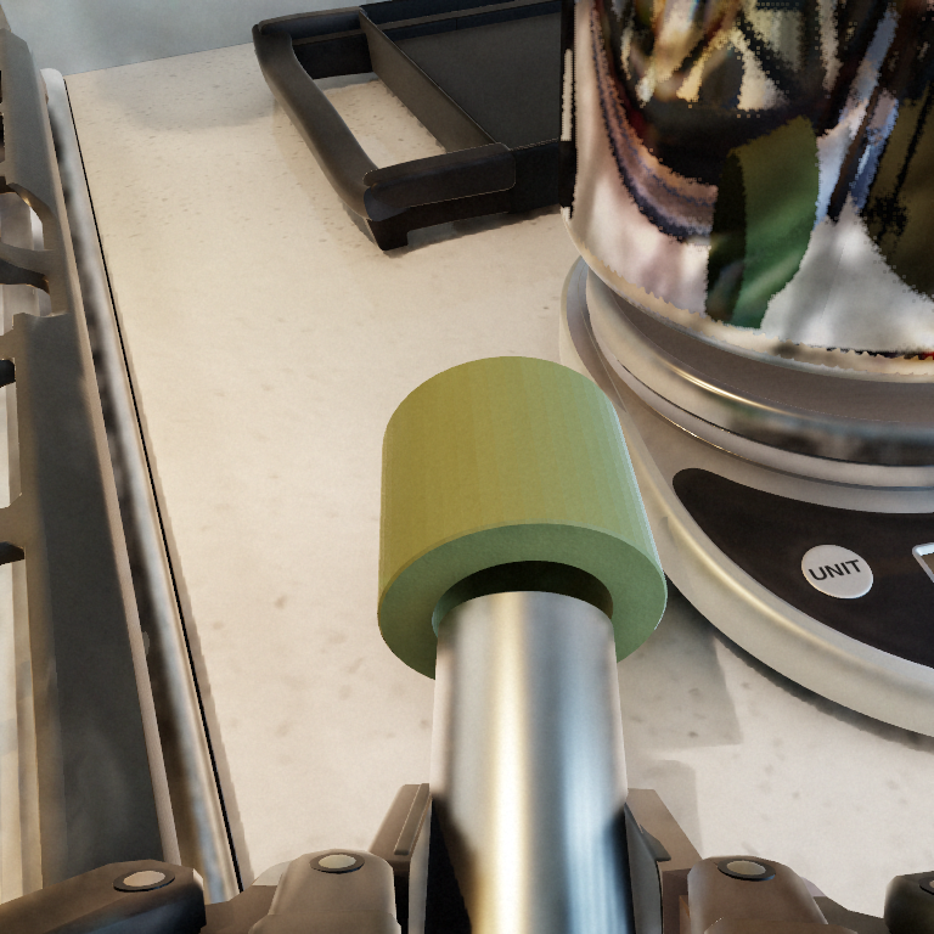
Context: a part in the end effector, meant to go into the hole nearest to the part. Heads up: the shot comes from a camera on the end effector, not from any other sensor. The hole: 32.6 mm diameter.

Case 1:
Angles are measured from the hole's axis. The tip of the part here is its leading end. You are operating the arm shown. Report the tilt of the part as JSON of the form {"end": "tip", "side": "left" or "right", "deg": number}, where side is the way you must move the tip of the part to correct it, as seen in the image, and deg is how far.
{"end": "tip", "side": "left", "deg": 6}

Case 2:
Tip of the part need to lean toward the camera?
No

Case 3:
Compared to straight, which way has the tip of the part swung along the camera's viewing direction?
Toward the camera
